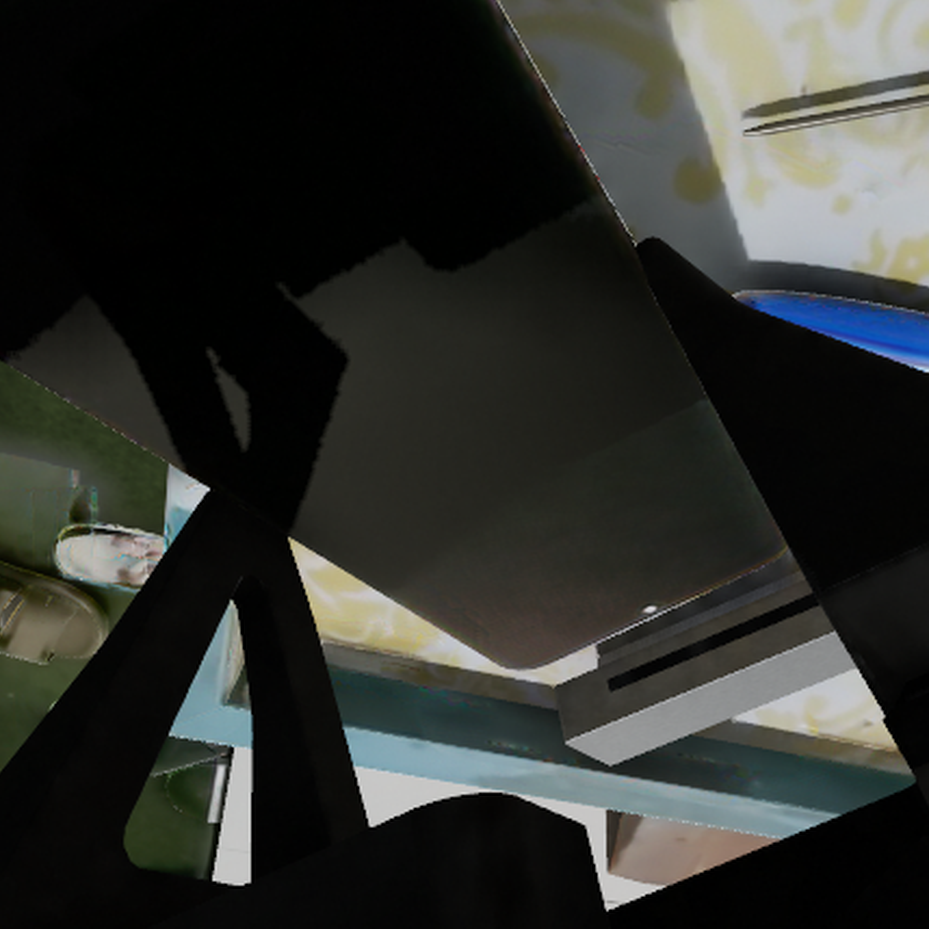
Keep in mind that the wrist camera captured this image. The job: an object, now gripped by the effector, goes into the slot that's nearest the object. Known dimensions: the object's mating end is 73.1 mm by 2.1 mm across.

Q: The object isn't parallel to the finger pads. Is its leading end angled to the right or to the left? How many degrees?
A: Right, 1°
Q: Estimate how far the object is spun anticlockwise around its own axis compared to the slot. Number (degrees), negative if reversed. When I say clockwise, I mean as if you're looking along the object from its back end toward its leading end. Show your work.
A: Across its leading end, its midline runs from (538, 666) to (780, 555)
Matched to the slot, that would run from (538, 663) to (782, 559)
So it's rolled about 2° anticlockwise
=> 2
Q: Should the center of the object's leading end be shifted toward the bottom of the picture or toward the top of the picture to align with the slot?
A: Up
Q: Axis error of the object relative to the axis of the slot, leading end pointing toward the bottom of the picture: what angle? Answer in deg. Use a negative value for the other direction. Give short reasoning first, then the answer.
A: Leading end at (656, 612)
50 mm back along its center line: (554, 513)
If it were straight, that would be at (552, 518)
The difference has a component of 5.4 px toward the top of the picture
At about 4.85 px/mm, that's 5.4 / 4.85 = 1.1 mm
Its back end leans asin(1.1 / 50) = 1° that way, so its leading end points toward the bottom of the picture
=> 1
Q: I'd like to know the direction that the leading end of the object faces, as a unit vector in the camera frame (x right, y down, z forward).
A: [0.39, 0.47, 0.79]
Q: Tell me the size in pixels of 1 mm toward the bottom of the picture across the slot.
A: 3.7
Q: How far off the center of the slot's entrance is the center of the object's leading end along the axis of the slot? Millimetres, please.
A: 31.5 mm
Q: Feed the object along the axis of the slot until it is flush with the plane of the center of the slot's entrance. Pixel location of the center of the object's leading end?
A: (703, 655)
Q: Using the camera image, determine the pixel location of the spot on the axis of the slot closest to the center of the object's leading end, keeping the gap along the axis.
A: (695, 586)
